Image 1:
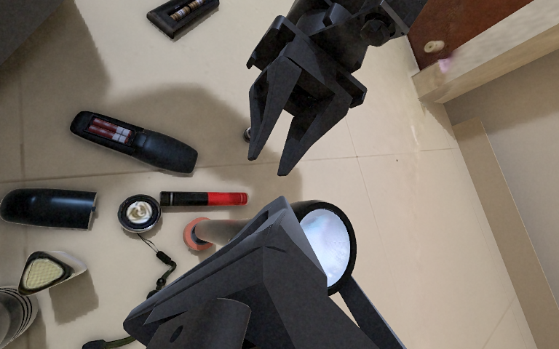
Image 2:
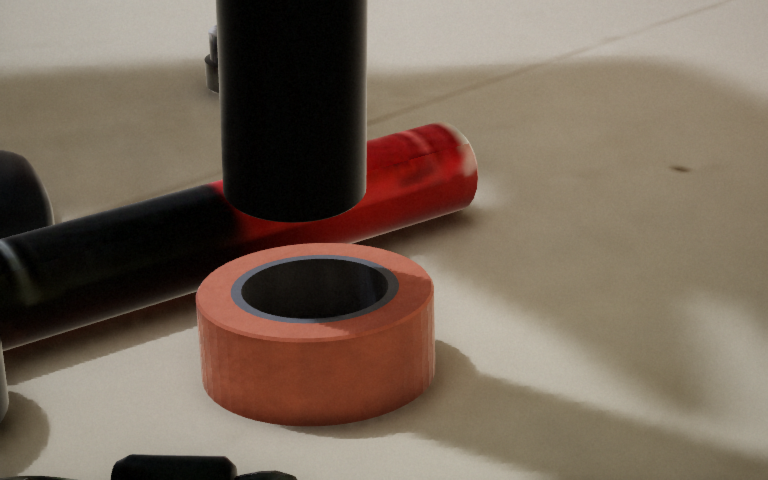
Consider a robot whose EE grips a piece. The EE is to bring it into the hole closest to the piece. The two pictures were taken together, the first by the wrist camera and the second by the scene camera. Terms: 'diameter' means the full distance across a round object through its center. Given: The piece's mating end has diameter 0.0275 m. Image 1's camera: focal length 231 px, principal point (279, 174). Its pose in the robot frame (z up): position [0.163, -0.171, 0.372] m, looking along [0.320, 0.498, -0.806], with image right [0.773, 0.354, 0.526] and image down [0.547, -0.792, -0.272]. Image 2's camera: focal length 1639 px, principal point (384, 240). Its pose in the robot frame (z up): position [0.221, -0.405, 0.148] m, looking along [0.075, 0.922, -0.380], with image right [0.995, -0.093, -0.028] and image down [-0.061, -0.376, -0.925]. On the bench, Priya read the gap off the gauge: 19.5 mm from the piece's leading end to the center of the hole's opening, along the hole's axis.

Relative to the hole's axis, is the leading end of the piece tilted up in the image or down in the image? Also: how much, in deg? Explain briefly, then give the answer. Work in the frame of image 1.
Leading end at (205, 229)
50 mm back along its center line: (214, 231)
If it were straight, that would be at (215, 226)
The difference has a component of 4.7 px down in the image
At about 0.85 px/mm, that's 4.7 / 0.85 = 5.5 mm
Its back end leans asin(5.5 / 50) = 6° that way, so its leading end points up in the image
Final answer: Up, 6 degrees
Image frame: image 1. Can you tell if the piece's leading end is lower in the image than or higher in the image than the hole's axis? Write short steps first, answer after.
Leading end at (205, 229), hole at (202, 233)
Gap along the axis ≈ 19.5 mm
Pushed straight in, it lands at (201, 230)
Its miss has a component of 2.5 px up in the image
Scale that way ≈ 0.71 px/mm
Offset = 2.5 / 0.71 = 3.5 mm
Final answer: Higher
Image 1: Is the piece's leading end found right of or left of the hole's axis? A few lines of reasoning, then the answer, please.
Leading end at (205, 229), hole at (202, 233)
Gap along the axis ≈ 19.5 mm
Pushed straight in, it lands at (201, 230)
Its miss has a component of 1.1 px left
Scale that way ≈ 0.7 px/mm
Offset = 1.1 / 0.7 = 1.6 mm
Final answer: Left
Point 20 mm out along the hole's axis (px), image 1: (205, 232)
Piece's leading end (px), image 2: (294, 190)
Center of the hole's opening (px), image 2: (314, 287)
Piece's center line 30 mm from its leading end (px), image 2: (292, 45)
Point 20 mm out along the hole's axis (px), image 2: (310, 192)
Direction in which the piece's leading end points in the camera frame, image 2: [-0.01, 0.88, 0.48]
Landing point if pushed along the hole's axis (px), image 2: (299, 283)
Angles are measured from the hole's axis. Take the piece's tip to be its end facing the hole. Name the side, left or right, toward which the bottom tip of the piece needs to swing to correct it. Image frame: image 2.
right
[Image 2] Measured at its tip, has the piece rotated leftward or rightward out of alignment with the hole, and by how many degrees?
Leftward, 2°
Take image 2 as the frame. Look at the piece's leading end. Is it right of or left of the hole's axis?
Left
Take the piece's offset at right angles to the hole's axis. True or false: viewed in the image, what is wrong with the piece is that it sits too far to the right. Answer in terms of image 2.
False
